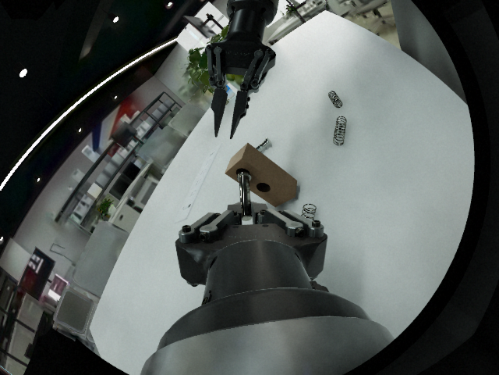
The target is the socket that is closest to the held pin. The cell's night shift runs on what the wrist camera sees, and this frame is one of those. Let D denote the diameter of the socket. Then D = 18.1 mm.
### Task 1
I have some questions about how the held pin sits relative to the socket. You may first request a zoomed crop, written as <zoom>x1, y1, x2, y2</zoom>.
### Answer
<zoom>190, 140, 290, 240</zoom>
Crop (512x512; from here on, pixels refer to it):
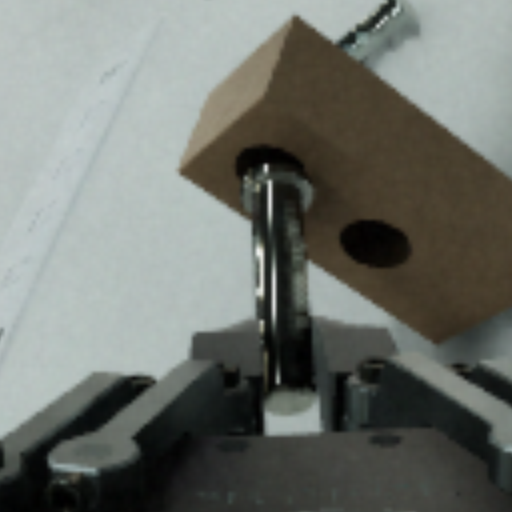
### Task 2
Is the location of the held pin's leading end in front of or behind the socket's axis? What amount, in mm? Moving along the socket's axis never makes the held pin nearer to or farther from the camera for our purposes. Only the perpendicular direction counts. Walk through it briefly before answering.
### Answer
Leading end at [276, 186], socket at [271, 172]
Gap along the axis ≈ 4.3 mm
Pushed straight in, it lands at [280, 172]
Its miss has a component of 2.8 px toward the viewer
Scale that way ≈ 2.81 px/mm
Offset = 2.8 / 2.81 = 1.0 mm
Final answer: in front, 1.0 mm
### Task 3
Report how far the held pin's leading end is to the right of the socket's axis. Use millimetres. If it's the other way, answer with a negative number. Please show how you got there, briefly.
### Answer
Leading end at [276, 186], socket at [271, 172]
Gap along the axis ≈ 4.3 mm
Pushed straight in, it lands at [280, 172]
Its miss has a component of 8.7 px to the right
Scale that way ≈ 4.25 px/mm
Offset = 8.7 / 4.25 = 2.0 mm
Final answer: 2.0
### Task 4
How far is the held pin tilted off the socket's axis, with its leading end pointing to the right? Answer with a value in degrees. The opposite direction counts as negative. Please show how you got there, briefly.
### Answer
Leading end at [276, 186]
50 mm back along its center line: [285, 369]
If it were straight, that would be at [218, 361]
The difference has a component of 66.5 px to the right
At about 4.87 px/mm, that's 66.5 / 4.87 = 13.7 mm
Its back end leans asin(13.7 / 50) = 16° that way, so its leading end points to the left
Final answer: -16
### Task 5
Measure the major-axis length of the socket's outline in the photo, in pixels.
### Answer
76 px
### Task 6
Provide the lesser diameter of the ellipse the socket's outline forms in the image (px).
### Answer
50 px
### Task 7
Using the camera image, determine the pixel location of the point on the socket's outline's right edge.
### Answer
[307, 185]
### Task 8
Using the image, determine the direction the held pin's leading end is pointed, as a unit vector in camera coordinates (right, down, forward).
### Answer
[-0.06, -0.78, 0.62]
